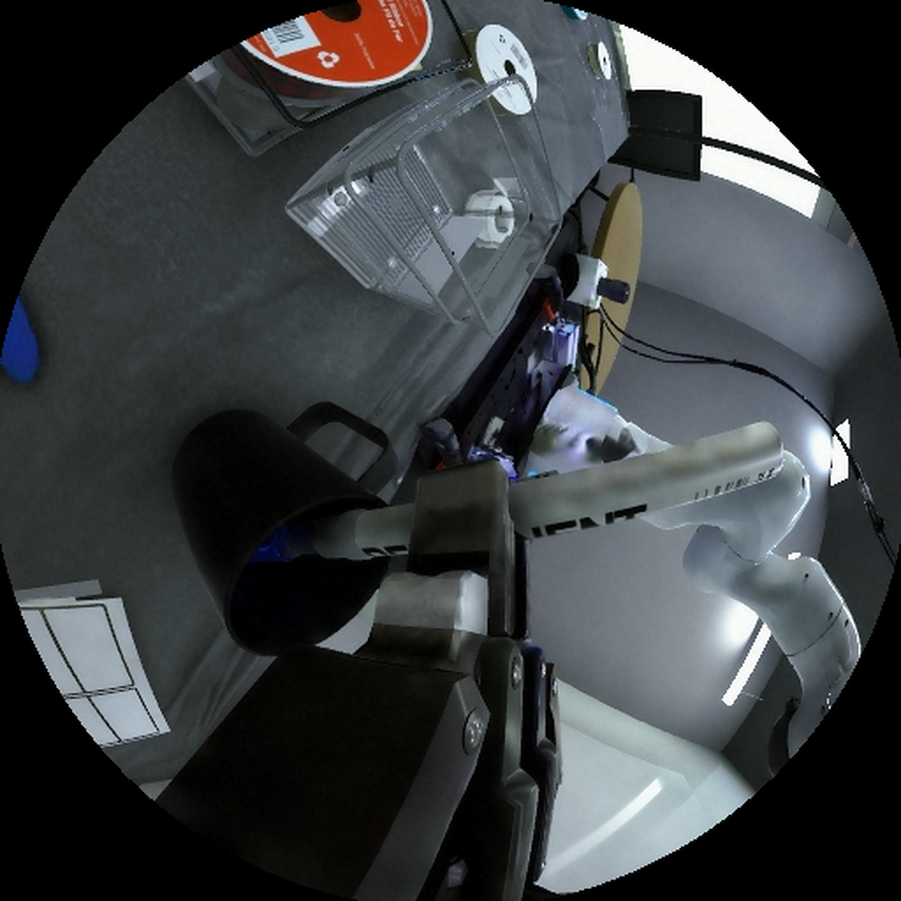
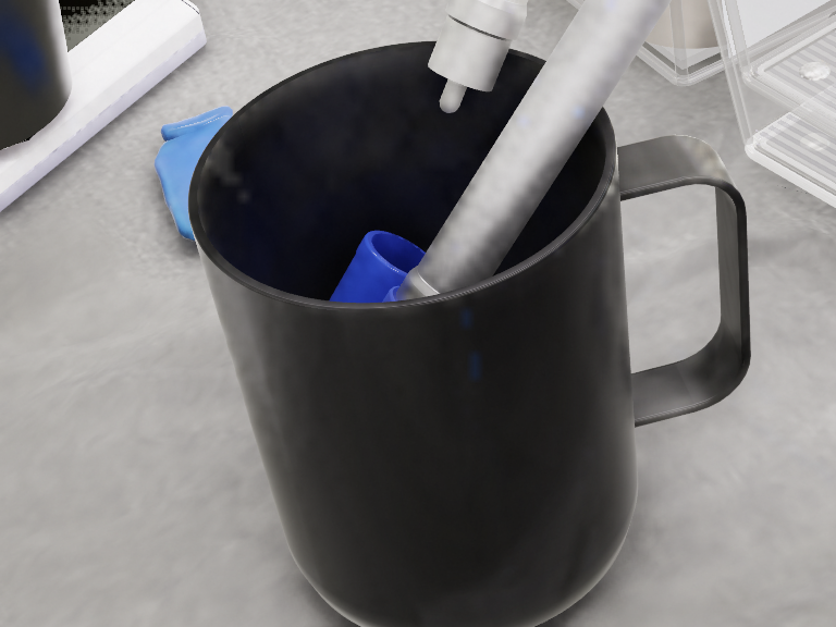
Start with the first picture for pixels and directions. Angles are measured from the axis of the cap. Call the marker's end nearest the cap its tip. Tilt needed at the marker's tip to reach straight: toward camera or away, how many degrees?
Toward, 11°

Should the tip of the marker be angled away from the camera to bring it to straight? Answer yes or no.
no

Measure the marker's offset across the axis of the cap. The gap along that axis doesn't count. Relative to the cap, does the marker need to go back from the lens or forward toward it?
Back from the lens, 6 mm.

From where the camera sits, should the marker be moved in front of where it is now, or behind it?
behind

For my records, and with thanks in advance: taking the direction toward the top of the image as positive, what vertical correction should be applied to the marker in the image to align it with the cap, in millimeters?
+5 mm

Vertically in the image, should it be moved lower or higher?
Higher

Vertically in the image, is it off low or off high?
Low
